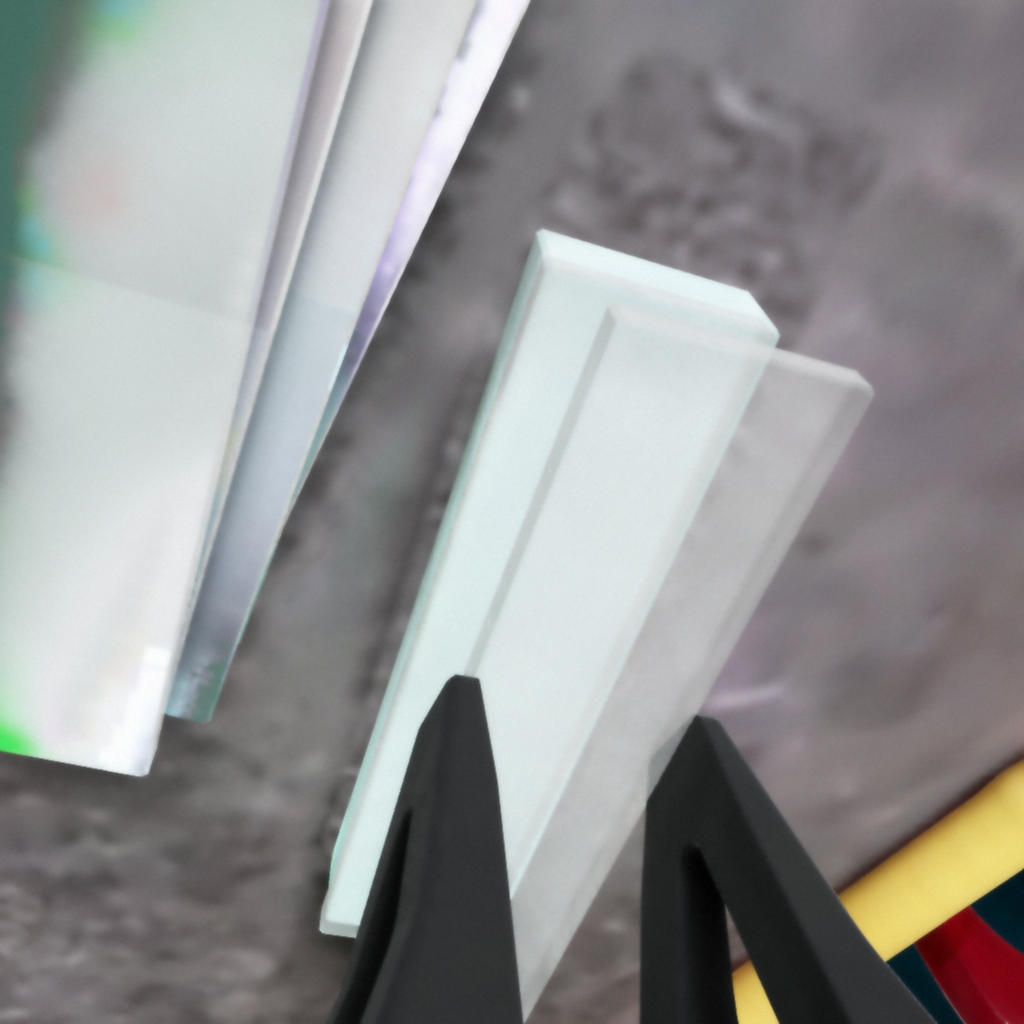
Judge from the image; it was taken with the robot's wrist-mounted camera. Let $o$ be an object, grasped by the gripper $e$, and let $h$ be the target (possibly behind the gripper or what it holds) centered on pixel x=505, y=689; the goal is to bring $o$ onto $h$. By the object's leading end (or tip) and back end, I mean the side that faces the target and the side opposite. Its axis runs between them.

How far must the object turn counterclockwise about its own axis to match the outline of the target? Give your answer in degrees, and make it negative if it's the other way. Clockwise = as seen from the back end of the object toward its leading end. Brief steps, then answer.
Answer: Across its leading end, its midline runs from (441,726) to (649,757)
Matched to the target, that would run from (441,727) to (650,756)
So it's rolled about 1° clockwise
Final answer: 1
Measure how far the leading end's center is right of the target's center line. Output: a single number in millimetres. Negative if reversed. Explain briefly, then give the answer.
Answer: Leading end at (548,742), target at (505,689)
Gap along the axis ≈ 11.7 mm
Pushed straight on, it lands at (540,682)
Its miss has a component of 35.8 px right
Scale that way ≈ 7.12 px/mm
Offset = 35.8 / 7.12 = 5.0 mm
Final answer: 5.0
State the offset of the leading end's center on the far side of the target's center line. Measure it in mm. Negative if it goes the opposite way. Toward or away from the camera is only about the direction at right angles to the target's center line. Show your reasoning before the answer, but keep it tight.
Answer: Leading end at (548,742), target at (505,689)
Gap along the axis ≈ 11.7 mm
Pushed straight on, it lands at (540,682)
Its miss has a component of 3.3 px closer to the camera
Scale that way ≈ 5.35 px/mm
Offset = 3.3 / 5.35 = 0.6 mm
Final answer: -0.6
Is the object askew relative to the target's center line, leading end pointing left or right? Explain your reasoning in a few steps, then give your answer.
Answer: Leading end at (548,742)
10 mm back along its center line: (561,802)
If it were straight, that would be at (556,801)
The difference has a component of 4.7 px right
At about 8.18 px/mm, that's 4.7 / 8.18 = 0.6 mm
Its back end leans asin(0.6 / 10) = 3° that way, so its leading end points left
Final answer: Left
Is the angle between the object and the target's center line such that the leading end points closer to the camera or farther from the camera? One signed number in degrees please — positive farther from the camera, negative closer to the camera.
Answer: -1
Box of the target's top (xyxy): [315, 264, 780, 956]
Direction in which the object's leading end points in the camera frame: [-0.13, -0.54, 0.83]
